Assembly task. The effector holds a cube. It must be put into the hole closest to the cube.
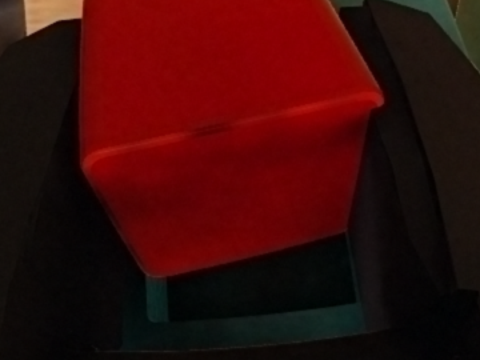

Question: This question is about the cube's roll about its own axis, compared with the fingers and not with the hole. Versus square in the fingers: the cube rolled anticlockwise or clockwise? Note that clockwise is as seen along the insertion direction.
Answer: Anticlockwise
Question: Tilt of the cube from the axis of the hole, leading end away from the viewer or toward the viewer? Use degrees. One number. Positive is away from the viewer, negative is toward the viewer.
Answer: -11.6
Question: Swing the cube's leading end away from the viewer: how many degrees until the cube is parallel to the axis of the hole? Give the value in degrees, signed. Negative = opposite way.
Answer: +11.6
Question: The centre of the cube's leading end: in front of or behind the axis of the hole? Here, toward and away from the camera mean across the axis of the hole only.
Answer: Behind
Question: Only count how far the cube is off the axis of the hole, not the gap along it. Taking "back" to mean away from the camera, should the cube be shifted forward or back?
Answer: forward
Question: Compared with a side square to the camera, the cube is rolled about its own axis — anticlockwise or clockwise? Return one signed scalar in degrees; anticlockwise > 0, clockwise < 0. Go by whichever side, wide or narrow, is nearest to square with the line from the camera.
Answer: +4.8
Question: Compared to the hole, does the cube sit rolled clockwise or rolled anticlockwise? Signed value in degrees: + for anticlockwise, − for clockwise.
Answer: +9.5
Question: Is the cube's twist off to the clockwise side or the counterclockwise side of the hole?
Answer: counterclockwise
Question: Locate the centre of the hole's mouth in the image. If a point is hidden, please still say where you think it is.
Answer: (251, 204)
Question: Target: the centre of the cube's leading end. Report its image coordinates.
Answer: (229, 170)
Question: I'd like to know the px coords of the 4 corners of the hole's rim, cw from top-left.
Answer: (145, 116), (340, 100), (378, 299), (147, 322)
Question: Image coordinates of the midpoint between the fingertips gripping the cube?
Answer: (224, 77)
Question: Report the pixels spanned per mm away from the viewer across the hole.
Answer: 6.0
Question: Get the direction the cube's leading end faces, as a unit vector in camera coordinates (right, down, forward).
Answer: [-0.02, 0.70, 0.72]
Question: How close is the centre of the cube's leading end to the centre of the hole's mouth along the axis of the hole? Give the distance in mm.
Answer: 5.3 mm
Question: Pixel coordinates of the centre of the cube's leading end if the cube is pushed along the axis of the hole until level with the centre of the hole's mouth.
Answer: (231, 183)
